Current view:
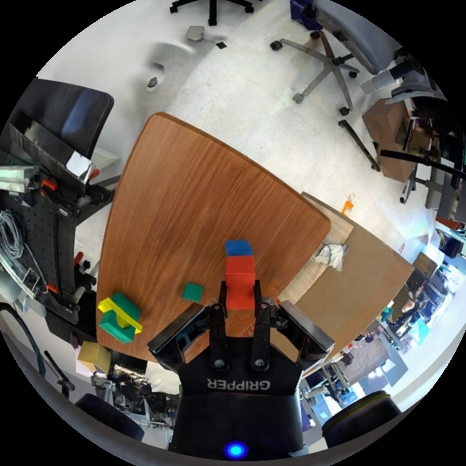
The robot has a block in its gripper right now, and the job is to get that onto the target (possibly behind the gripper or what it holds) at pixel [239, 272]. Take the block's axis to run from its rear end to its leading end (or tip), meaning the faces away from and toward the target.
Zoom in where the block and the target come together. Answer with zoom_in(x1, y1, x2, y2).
zoom_in(180, 220, 280, 320)
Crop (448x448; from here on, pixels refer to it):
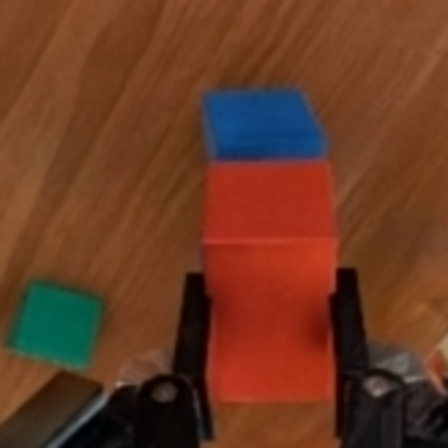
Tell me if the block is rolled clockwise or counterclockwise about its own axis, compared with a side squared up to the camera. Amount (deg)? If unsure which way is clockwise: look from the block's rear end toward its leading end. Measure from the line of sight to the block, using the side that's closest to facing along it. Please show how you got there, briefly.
Across its leading end, its midline runs from [216, 248] to [326, 246]
Square to the camera, that would run from [216, 247] to [326, 246]
So it's rolled about 1° counterclockwise
So: Counterclockwise, 1°
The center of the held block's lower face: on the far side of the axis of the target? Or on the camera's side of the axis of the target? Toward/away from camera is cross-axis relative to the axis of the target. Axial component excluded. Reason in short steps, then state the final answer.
Leading end at [271, 247], target at [266, 235]
Gap along the axis ≈ 7.4 mm
Pushed straight on, it lands at [265, 230]
Its miss has a component of 4.8 px towards the camera
Scale that way ≈ 2.77 px/mm
Offset = 4.8 / 2.77 = 1.7 mm
So: Camera's side
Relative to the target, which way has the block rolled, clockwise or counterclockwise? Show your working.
Across its leading end, its midline runs from [216, 248] to [326, 246]
Matched to the target, that would run from [216, 244] to [326, 250]
So it's rolled about 6° counterclockwise
So: Counterclockwise
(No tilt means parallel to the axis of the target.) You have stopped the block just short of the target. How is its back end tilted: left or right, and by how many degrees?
Left, 13°
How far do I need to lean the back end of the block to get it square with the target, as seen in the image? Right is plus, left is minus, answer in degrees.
13°
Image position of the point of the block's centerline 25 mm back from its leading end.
[271, 318]
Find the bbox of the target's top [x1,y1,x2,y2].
[211, 138, 328, 318]
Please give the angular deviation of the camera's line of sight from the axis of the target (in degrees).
40°
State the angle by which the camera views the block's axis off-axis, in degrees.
44°
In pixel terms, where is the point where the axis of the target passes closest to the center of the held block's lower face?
[272, 252]
